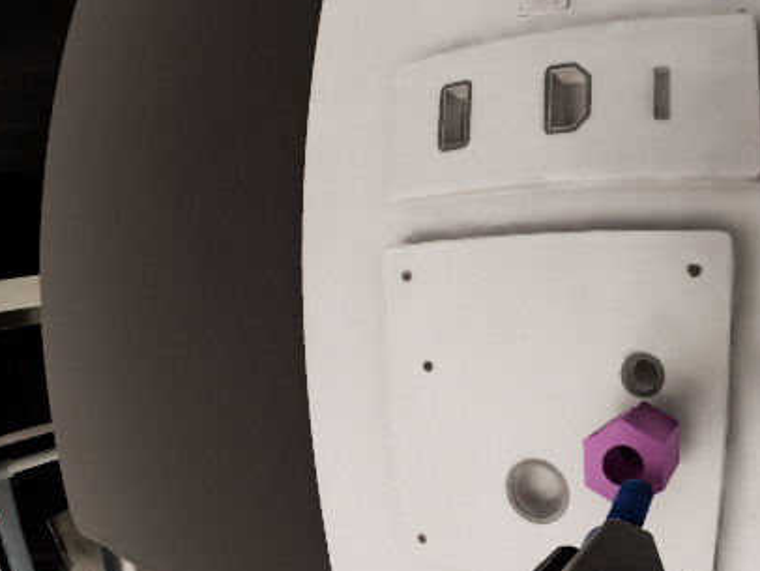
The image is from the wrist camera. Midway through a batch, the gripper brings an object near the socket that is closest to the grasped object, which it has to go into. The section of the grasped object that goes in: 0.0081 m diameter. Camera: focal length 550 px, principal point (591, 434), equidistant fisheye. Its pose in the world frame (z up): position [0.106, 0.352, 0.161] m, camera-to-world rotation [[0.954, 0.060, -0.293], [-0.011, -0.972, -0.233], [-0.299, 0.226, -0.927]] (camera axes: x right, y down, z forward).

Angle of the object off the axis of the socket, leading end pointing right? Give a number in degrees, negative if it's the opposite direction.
0
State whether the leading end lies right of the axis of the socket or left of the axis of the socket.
Right
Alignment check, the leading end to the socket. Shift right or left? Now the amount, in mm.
4.2 mm left
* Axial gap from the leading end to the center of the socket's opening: 2.7 mm
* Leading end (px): (636, 491)
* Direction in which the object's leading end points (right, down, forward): [0.29, -0.49, 0.82]
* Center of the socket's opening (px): (622, 465)
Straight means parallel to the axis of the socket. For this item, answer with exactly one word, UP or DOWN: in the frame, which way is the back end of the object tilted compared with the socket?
DOWN
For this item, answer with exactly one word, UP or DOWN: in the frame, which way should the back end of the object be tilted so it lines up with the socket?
UP
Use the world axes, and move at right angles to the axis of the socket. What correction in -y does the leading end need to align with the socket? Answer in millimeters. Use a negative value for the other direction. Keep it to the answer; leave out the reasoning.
-5.2
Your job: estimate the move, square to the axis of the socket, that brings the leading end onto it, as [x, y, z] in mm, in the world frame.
[-4.1, 5.2, 0.0]
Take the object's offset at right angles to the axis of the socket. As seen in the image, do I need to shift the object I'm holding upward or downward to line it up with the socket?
upward
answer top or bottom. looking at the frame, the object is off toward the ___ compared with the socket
bottom
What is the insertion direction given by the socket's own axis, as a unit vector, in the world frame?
[0.00, 0.00, -1.00]
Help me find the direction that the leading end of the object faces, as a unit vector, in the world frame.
[0.01, 0.28, -0.96]
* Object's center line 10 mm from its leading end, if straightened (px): (626, 506)
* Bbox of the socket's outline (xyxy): [602, 444, 643, 486]
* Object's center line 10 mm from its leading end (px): (626, 517)
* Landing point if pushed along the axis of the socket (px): (639, 488)
